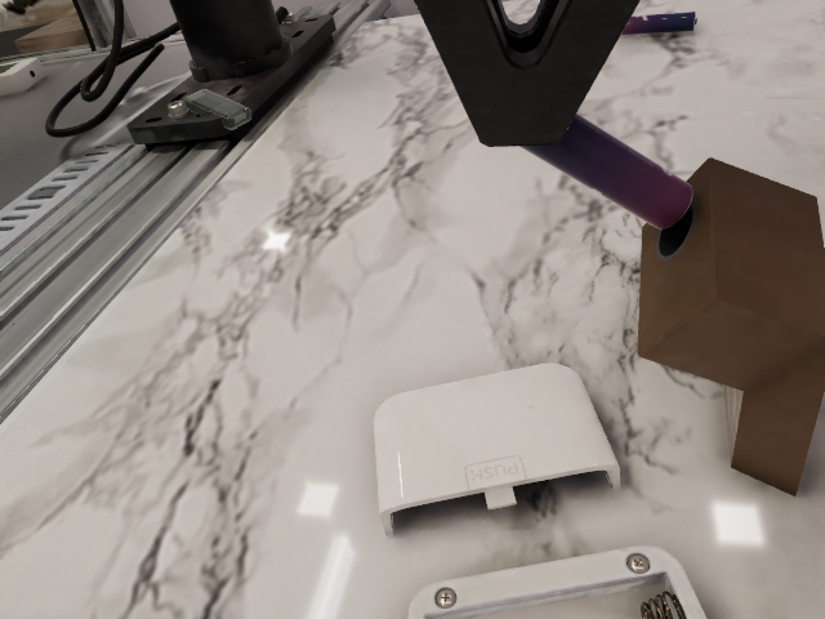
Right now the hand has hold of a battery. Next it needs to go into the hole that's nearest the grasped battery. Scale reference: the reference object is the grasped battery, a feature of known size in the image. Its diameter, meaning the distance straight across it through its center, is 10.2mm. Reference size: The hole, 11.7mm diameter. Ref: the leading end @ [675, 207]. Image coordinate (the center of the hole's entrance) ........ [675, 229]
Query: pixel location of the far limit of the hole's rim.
[664, 224]
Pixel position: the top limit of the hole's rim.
[687, 201]
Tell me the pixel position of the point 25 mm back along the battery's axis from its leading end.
[573, 145]
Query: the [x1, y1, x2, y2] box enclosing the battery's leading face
[656, 184, 695, 231]
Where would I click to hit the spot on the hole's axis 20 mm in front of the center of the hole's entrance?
[585, 196]
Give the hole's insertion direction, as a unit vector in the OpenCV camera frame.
[0.95, 0.31, 0.11]
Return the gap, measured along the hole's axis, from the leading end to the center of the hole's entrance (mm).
3.2 mm
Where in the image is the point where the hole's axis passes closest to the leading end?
[661, 224]
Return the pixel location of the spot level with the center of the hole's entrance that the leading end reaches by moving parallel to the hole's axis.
[689, 213]
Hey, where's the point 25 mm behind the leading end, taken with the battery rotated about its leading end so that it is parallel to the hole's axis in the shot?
[558, 165]
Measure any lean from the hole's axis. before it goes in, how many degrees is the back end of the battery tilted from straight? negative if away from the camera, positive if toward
+6°
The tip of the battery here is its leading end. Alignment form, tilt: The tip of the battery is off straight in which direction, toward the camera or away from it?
The tip is off straight by 6° away from the camera.
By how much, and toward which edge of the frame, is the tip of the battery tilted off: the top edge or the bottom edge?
10° toward the bottom edge
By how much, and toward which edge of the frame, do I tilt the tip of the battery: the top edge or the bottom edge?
10° toward the top edge
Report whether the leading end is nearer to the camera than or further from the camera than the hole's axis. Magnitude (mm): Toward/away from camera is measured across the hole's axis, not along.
Nearer, 2.9 mm
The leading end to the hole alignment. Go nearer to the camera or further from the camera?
Further
